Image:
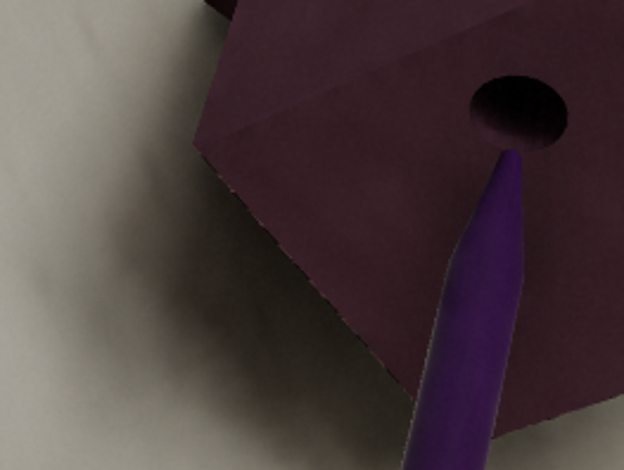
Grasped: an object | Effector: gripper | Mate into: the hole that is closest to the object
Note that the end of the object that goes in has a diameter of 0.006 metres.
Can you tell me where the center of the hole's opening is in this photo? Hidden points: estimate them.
[518, 114]
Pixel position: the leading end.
[511, 154]
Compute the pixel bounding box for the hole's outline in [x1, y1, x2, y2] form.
[469, 75, 567, 151]
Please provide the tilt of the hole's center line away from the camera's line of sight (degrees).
40
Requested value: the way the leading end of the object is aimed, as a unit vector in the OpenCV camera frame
[0.21, -0.69, 0.69]
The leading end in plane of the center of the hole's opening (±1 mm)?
no
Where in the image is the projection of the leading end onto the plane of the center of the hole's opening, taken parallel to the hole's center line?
[516, 120]
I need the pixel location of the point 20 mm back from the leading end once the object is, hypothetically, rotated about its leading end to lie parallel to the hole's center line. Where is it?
[484, 327]
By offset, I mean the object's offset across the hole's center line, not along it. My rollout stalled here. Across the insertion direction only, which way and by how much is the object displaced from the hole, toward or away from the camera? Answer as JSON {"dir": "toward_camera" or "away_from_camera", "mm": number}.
{"dir": "away_from_camera", "mm": 0.7}
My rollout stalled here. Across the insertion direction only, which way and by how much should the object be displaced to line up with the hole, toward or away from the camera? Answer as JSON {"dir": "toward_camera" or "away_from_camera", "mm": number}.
{"dir": "toward_camera", "mm": 0.7}
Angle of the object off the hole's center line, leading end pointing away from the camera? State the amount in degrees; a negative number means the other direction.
-5
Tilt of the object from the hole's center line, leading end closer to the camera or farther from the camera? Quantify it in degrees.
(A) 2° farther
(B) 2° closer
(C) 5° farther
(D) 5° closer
D
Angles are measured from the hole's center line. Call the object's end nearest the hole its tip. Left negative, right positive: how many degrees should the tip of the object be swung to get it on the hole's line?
-2°
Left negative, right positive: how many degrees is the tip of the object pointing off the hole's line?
2°
